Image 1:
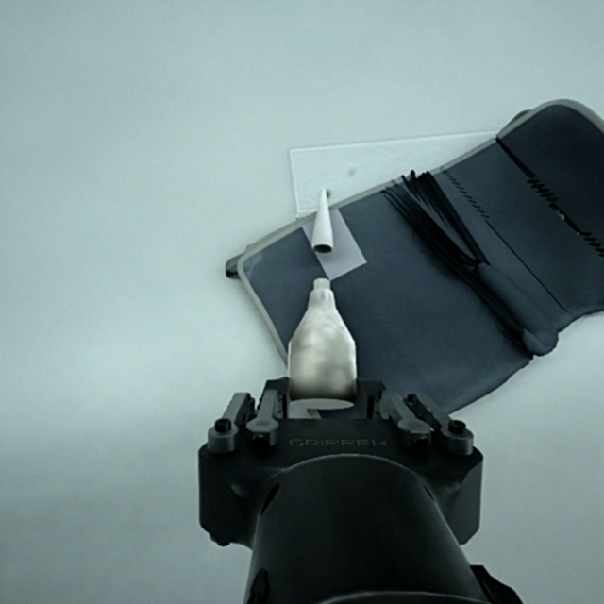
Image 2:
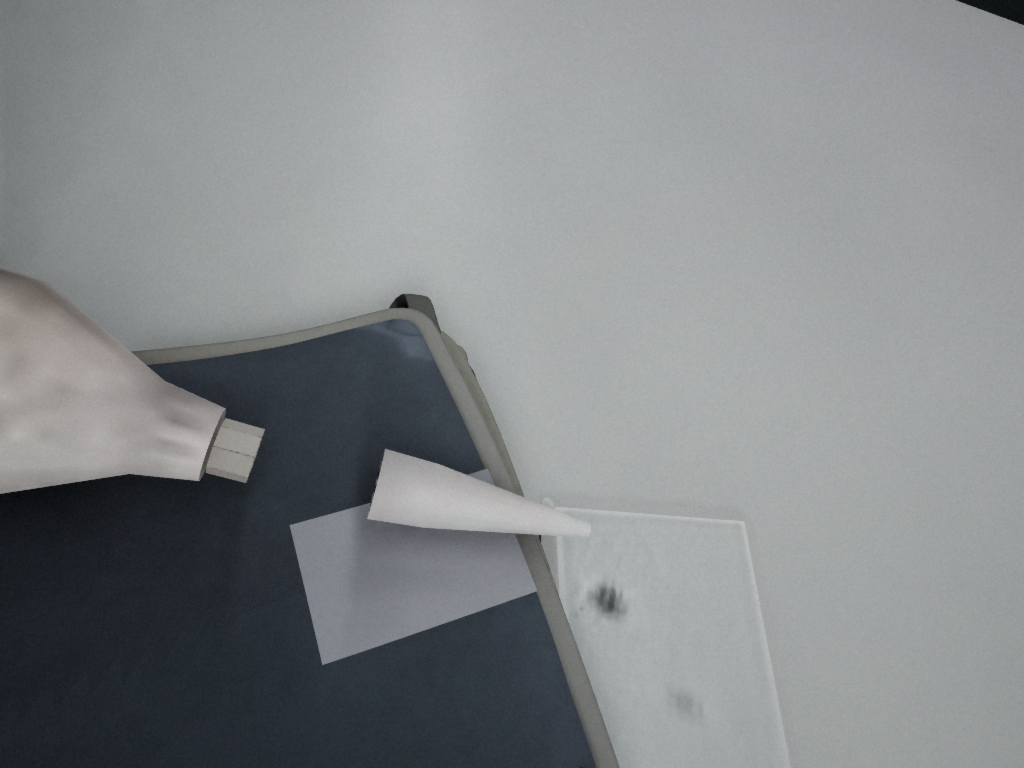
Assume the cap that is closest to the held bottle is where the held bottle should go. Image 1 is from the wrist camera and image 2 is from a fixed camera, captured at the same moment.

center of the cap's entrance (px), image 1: (322, 249)
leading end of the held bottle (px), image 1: (321, 282)
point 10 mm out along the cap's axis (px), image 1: (322, 261)
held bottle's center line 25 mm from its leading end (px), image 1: (321, 314)
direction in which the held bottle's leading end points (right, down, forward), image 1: [0.03, -0.90, 0.43]
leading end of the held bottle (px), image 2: (255, 456)
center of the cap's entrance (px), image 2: (376, 483)
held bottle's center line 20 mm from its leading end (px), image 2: (155, 429)
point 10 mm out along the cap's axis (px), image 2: (330, 473)
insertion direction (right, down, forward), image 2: [0.95, 0.25, 0.19]
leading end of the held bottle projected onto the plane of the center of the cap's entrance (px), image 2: (376, 482)
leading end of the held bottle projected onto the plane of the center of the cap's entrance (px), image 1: (322, 249)
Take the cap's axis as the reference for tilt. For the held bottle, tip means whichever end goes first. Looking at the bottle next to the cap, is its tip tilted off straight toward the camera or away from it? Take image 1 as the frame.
Its tip is tilted off away from the camera.
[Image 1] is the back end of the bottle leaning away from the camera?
no
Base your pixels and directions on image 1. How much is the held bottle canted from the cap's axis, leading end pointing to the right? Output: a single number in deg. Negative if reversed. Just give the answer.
0
